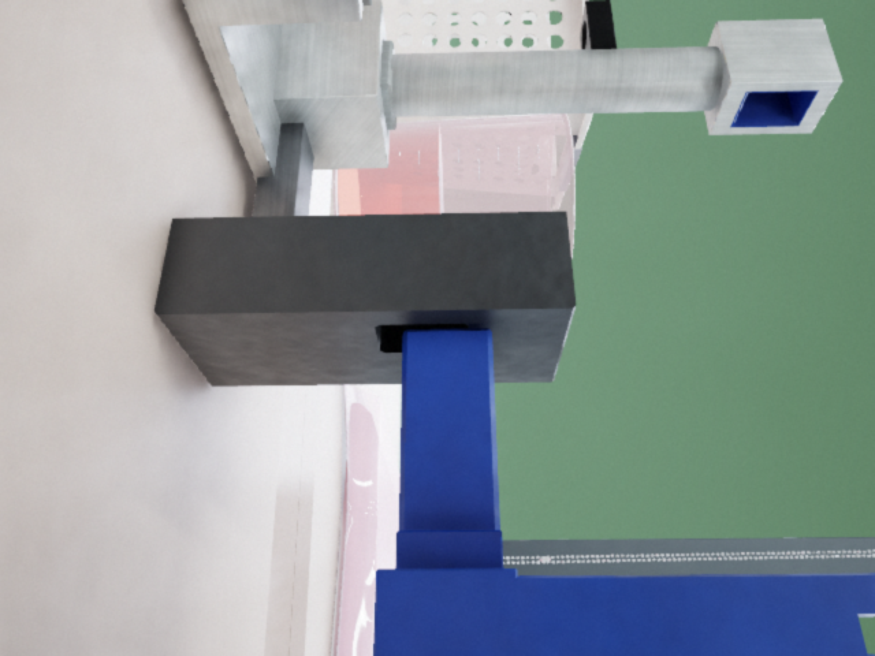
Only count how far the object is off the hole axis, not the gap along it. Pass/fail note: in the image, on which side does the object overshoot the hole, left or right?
Right
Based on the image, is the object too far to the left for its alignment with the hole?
No
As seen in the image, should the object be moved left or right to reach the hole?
Left
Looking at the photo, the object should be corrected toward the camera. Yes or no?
No
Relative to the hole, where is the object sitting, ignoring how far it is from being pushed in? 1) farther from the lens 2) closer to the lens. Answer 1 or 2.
2
